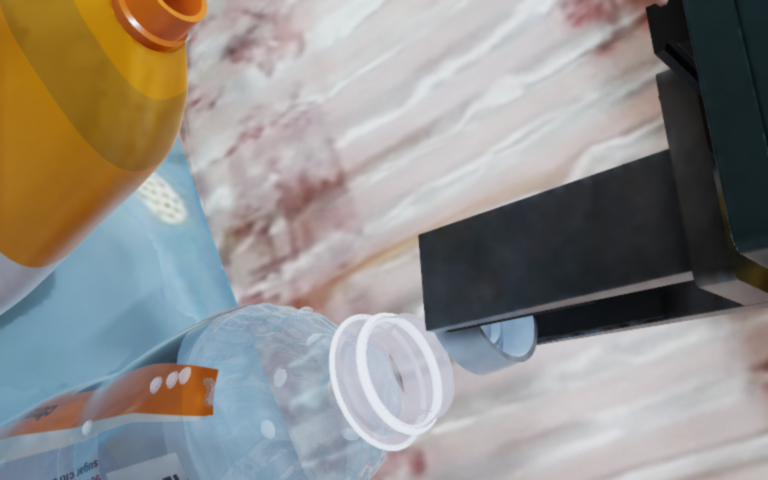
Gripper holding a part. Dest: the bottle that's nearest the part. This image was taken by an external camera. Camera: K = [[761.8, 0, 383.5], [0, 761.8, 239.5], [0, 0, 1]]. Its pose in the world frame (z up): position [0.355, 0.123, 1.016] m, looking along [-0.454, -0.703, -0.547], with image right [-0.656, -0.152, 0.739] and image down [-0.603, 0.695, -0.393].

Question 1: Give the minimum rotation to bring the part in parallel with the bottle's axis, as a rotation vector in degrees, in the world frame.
[0, -1, 0]

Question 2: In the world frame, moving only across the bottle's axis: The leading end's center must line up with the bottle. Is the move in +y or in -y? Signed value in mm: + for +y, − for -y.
+6.9

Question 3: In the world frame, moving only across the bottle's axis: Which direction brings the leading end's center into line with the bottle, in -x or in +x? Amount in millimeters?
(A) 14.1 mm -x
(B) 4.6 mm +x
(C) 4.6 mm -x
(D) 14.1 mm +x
C

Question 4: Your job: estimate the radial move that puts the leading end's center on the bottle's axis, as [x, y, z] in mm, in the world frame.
[-4.6, 6.9, 0.0]

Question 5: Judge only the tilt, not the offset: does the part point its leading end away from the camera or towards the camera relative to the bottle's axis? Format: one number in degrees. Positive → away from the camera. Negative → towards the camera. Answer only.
+1

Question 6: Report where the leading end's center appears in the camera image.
(462, 314)

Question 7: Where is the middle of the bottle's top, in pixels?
(420, 364)

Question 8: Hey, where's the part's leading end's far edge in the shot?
(491, 303)

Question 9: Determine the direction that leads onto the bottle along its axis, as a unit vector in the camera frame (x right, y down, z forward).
[-0.74, 0.39, 0.55]

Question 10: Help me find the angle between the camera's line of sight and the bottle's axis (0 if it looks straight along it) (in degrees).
55°

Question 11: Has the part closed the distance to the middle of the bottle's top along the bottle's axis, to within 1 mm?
no

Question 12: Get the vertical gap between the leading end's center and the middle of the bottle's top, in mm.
17.4 mm

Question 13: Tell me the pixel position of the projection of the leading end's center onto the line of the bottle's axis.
(471, 344)

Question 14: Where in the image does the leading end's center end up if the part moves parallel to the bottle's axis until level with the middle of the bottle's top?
(412, 335)
